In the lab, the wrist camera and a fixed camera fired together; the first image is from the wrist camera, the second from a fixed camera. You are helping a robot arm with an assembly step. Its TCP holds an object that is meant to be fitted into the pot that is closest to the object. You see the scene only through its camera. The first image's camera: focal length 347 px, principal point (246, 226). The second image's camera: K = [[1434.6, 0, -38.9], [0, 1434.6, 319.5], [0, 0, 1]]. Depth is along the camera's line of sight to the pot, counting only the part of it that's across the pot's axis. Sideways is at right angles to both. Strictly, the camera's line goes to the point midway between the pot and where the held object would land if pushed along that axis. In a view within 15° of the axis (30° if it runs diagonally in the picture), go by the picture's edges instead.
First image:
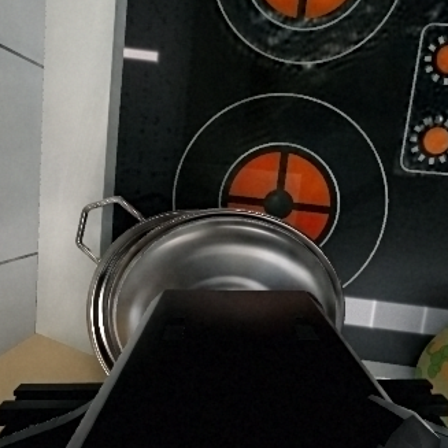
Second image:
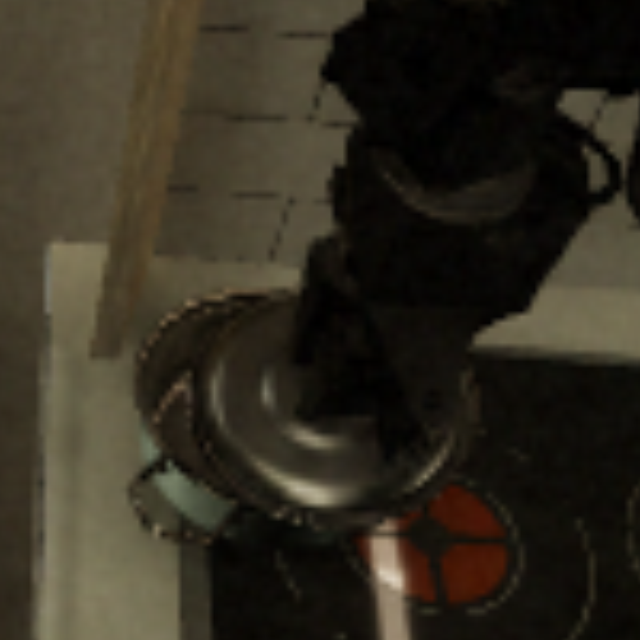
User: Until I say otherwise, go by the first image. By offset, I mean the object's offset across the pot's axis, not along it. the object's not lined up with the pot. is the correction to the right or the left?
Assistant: to the left

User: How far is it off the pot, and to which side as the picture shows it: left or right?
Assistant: 12 mm to the right

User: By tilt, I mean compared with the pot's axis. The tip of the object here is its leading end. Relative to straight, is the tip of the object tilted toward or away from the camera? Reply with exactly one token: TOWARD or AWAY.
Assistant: TOWARD

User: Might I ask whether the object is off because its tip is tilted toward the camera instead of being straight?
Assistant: Yes

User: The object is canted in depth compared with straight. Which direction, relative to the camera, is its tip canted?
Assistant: Toward the camera

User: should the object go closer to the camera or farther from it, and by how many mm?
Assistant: farther from the camera, 15 mm

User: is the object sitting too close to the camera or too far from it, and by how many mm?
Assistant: too close to the camera, 15 mm

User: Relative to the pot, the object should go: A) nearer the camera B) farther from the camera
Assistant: B

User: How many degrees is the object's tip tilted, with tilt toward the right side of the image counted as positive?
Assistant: -12°

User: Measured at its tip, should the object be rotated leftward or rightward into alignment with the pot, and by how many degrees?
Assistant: Rightward, 12°

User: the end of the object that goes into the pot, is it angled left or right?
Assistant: left
